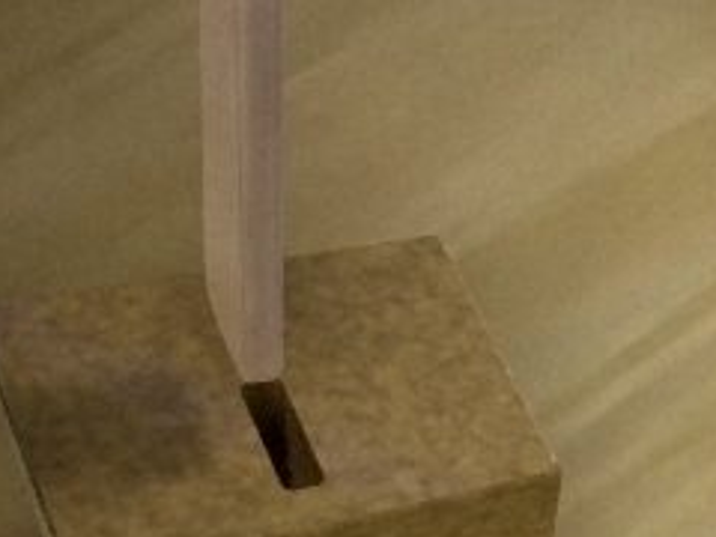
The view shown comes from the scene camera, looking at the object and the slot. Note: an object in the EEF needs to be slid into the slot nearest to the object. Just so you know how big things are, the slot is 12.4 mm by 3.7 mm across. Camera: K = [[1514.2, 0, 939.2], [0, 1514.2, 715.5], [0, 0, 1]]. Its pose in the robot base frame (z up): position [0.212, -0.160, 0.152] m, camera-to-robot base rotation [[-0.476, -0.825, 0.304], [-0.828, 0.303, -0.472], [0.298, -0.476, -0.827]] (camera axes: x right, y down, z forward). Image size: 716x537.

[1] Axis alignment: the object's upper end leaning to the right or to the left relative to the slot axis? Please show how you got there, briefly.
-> Bottom at (243, 342)
30 mm back along its center line: (240, 38)
If it were straight, that would be at (206, 38)
The difference has a component of 34.9 px to the right
At about 16.36 px/mm, that's 34.9 / 16.36 = 2.1 mm
Its upper end leans asin(2.1 / 30) = 4° that way, so its bottom points to the left
Final answer: Right

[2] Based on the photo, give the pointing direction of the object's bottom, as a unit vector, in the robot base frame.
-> [0.01, 0.07, -1.00]

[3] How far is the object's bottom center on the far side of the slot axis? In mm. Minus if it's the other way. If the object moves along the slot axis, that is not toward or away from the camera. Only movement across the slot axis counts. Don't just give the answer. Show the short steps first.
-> Bottom at (243, 342), slot at (282, 433)
Gap along the axis ≈ 9.1 mm
Pushed straight in, it lands at (251, 412)
Its miss has a component of 21.9 px further from the camera
Scale that way ≈ 9.05 px/mm
Offset = 21.9 / 9.05 = 2.4 mm
Final answer: +2.4

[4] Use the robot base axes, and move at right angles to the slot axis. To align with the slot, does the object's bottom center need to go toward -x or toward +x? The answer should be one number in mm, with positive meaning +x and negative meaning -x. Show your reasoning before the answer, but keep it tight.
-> Move to the right ≈ 2.3 mm, along [-0.24, -0.97, 0.00]
Move further from the camera ≈ -2.4 mm, along [0.97, -0.24, 0.00]
x: 2.3 × -0.24 + -2.4 × 0.97 = -2.9 mm
Final answer: -2.9

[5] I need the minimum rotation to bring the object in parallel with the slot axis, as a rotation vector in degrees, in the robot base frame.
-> [-4, 0, 0]

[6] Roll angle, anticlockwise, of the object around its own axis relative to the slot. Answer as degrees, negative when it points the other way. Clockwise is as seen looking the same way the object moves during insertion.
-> -2

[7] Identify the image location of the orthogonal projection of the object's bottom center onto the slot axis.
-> (275, 365)
